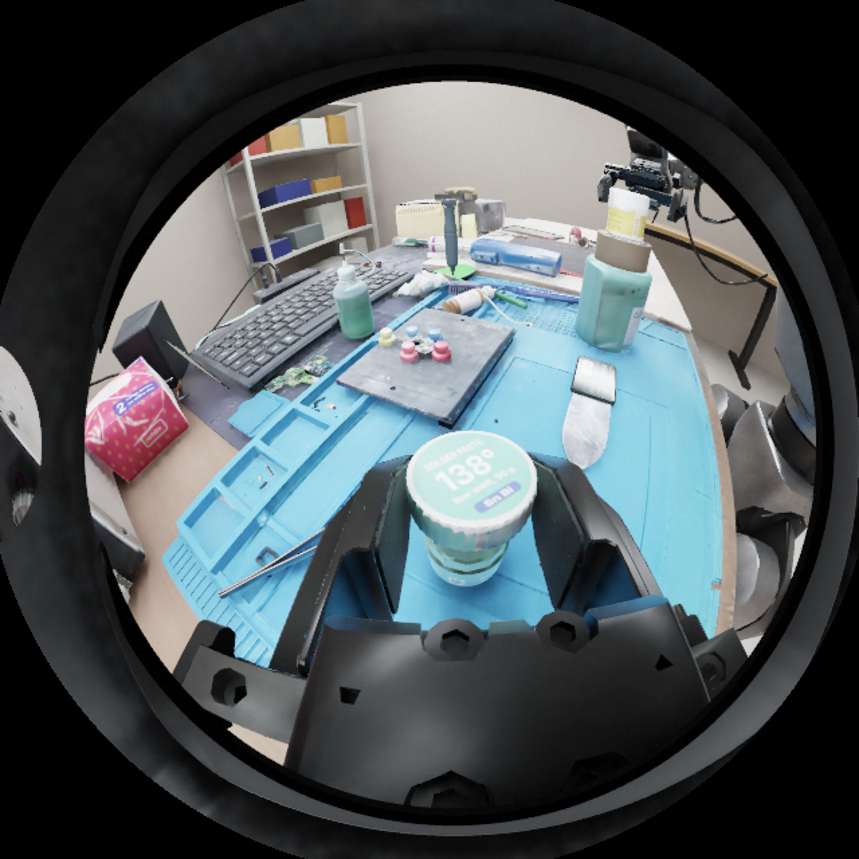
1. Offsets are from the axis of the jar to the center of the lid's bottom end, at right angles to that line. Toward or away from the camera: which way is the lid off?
Toward the camera

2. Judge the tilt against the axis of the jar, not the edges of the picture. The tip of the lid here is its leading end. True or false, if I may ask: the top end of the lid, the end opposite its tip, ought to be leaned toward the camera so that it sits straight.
True
